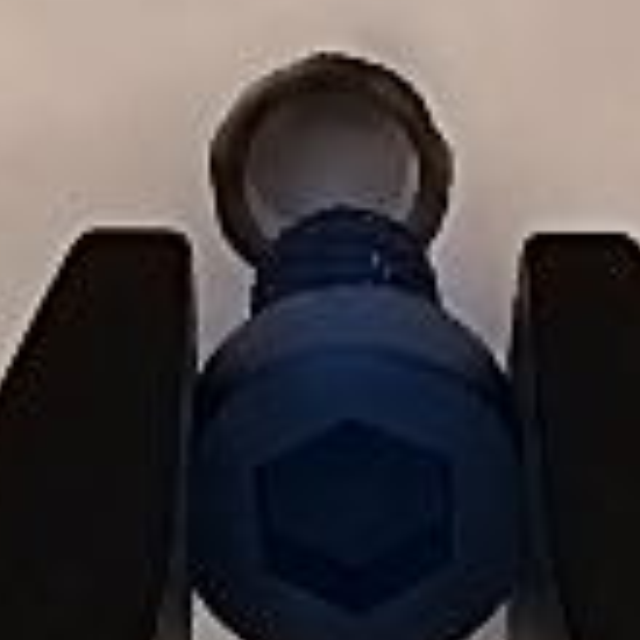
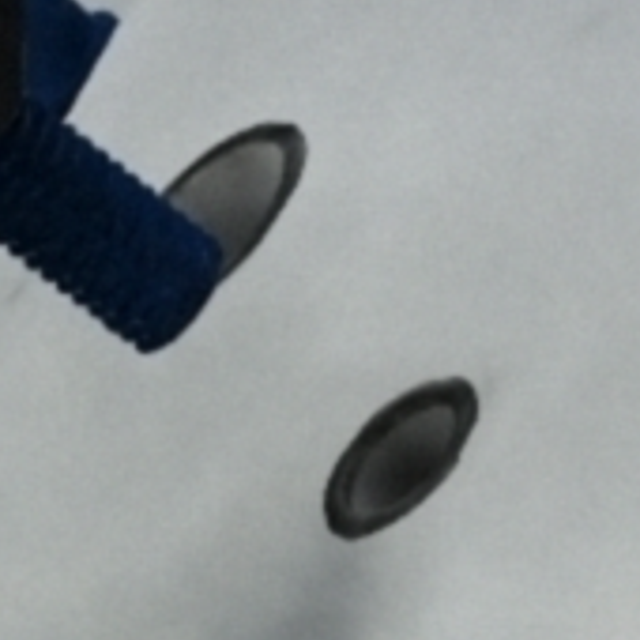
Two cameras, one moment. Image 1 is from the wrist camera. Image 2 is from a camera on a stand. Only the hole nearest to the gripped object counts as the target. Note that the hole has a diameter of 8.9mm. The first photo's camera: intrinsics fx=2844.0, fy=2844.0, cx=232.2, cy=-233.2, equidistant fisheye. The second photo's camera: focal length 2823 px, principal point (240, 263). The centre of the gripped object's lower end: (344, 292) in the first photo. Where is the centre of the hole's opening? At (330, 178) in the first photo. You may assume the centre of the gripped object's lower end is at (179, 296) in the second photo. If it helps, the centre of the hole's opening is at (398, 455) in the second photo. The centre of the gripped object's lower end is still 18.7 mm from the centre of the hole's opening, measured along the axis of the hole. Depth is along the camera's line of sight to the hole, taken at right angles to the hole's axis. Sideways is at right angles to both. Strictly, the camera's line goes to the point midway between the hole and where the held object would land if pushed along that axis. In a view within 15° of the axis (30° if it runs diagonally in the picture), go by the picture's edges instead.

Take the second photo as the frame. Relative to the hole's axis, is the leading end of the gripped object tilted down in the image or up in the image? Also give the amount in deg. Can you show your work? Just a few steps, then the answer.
Leading end at (179, 296)
10 mm back along its center line: (55, 201)
If it were straight, that would be at (65, 188)
The difference has a component of 16.0 px down in the image
At about 17.1 px/mm, that's 16.0 / 17.1 = 0.9 mm
Its back end leans asin(0.9 / 10) = 5° that way, so its leading end points up in the image
Final answer: up, 5°

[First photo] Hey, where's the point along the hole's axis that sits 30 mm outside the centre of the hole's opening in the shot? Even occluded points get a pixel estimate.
(335, 294)

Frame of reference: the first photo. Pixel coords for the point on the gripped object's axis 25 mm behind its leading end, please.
(353, 489)

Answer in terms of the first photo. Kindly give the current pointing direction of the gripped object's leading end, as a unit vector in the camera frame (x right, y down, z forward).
[0.03, -0.11, 0.99]

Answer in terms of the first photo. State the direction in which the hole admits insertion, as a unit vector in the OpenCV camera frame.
[0.03, -0.01, 1.00]

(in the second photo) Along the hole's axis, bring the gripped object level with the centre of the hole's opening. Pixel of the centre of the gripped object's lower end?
(378, 484)

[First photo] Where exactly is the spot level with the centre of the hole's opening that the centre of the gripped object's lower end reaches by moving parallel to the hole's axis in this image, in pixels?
(340, 220)

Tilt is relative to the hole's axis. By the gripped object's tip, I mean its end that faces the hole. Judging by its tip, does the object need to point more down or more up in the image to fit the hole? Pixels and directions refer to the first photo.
down

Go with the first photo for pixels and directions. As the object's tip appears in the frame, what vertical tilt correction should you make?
Tip tilted down
